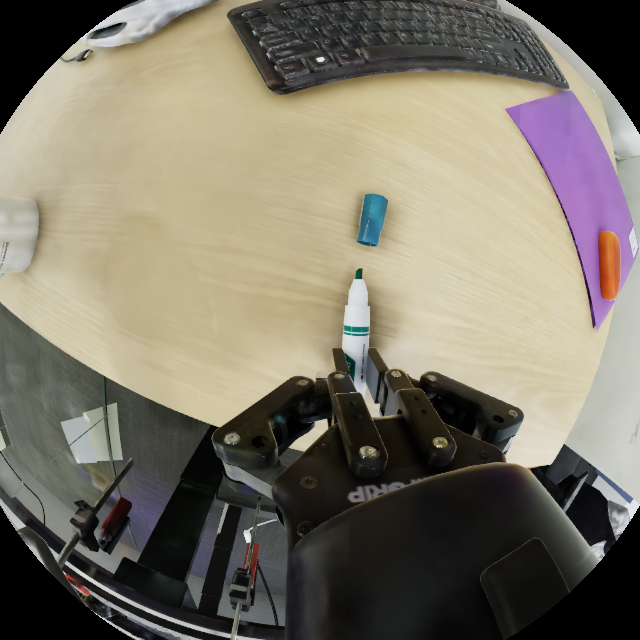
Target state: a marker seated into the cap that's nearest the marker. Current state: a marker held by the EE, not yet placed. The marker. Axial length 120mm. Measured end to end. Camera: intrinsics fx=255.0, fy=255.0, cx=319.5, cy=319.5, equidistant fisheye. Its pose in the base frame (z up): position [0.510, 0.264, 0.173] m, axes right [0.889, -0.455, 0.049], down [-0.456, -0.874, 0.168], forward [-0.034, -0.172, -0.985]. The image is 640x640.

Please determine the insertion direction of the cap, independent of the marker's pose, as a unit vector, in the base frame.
[0.63, 0.78, -0.01]

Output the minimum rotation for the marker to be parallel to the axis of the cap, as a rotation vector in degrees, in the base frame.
[1, -1, -9]

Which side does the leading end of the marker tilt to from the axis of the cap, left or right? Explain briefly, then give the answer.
Leading end at x=359, y=267
50 mm back along its center line: x=356, y=344
If it were straight, that would be at x=343, y=342
The difference has a component of 12.6 px right
At about 1.51 px/mm, that's 12.6 / 1.51 = 8.3 mm
Its back end leans asin(8.3 / 50) = 10° that way, so its leading end points left
=> Left
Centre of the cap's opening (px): x=367, y=243
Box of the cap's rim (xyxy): [357, 241, 376, 246]
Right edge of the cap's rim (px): x=376, y=245
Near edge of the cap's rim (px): x=367, y=241
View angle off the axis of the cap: 79°
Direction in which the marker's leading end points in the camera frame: [0.04, -0.99, -0.12]
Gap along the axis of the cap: 17.0 mm
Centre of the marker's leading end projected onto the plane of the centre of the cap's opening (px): x=364, y=242
